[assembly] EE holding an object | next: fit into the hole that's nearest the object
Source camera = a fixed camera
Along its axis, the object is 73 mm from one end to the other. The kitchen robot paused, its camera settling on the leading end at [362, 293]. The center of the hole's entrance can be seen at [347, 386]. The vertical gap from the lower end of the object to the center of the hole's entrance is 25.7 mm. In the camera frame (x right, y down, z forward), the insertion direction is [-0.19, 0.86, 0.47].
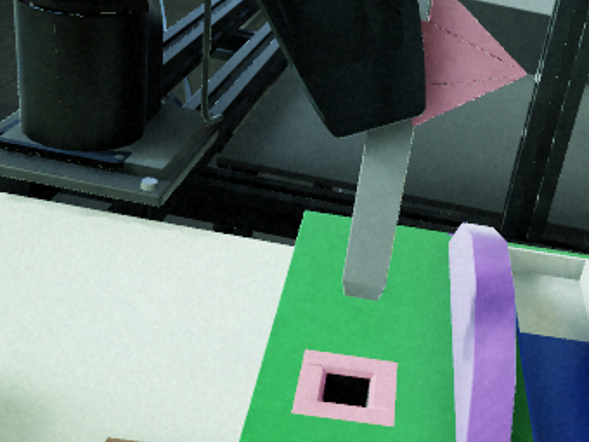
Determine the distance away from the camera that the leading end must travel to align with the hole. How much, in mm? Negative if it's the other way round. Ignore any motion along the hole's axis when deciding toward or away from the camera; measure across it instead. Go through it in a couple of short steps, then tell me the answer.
Leading end at [362, 293], hole at [347, 386]
Gap along the axis ≈ 25.7 mm
Pushed straight in, it lands at [347, 378]
Its miss has a component of 8.0 px away from the camera
Scale that way ≈ 2.64 px/mm
Offset = 8.0 / 2.64 = 3.0 mm
Final answer: -3.0
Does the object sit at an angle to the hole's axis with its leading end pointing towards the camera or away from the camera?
Towards
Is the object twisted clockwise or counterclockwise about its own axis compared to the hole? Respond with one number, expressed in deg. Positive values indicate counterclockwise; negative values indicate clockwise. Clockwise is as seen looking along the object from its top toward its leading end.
-1
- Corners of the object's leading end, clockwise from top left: [345, 284], [380, 290], [379, 302], [342, 296]
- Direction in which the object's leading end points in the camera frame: [-0.19, 0.95, 0.24]
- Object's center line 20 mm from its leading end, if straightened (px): [374, 219]
